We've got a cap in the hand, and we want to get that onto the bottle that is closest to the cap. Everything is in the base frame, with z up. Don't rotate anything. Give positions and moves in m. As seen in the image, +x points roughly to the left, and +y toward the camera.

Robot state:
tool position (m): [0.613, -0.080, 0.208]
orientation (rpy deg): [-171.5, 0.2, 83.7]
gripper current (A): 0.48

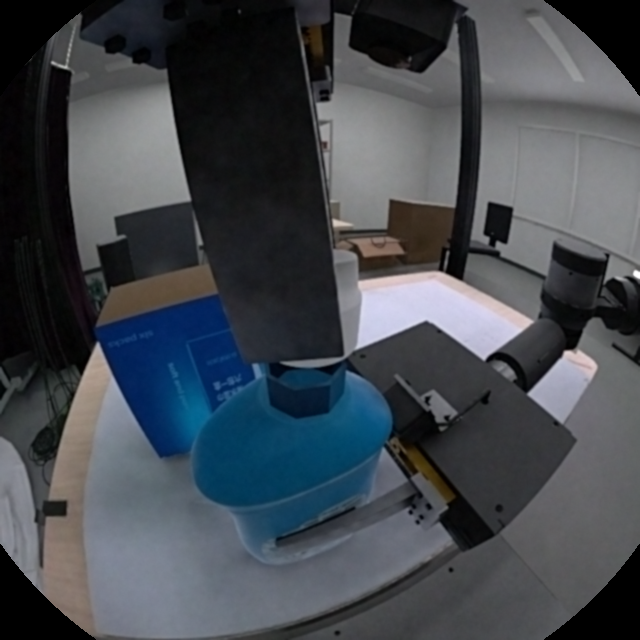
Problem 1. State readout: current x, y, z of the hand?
[0.613, -0.080, 0.208]

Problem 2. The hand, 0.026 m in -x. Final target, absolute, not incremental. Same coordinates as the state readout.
[0.587, -0.080, 0.208]
